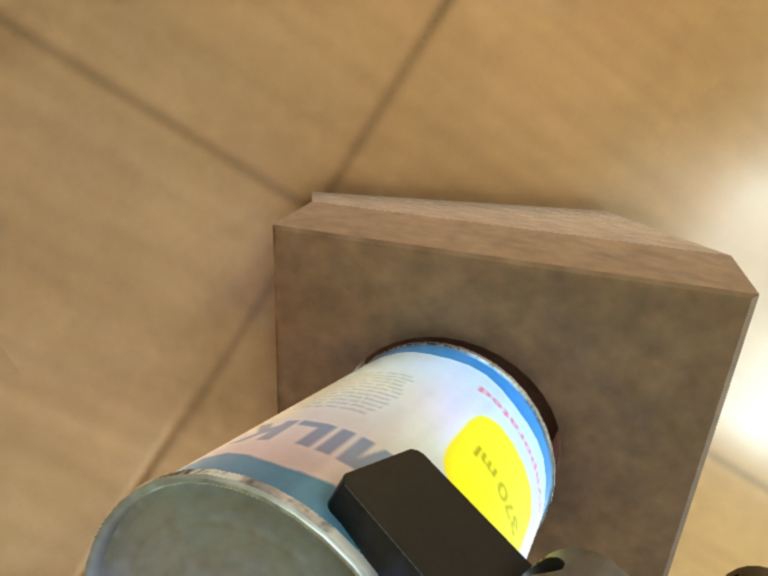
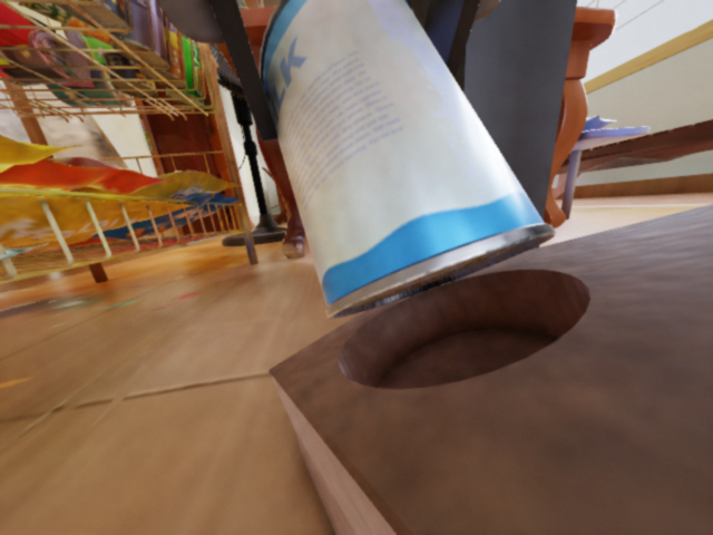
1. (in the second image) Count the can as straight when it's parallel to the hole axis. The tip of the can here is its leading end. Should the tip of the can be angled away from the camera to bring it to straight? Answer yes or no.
yes

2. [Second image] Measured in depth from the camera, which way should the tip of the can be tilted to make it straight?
Away from the camera

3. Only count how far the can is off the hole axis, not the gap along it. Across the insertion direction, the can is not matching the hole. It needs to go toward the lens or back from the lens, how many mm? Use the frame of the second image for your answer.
Toward the lens, 1 mm.

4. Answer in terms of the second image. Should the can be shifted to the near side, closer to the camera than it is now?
Yes

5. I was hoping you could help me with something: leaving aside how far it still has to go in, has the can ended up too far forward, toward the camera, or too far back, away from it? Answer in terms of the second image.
back

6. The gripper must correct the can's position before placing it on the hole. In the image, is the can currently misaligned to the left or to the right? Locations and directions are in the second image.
To the right
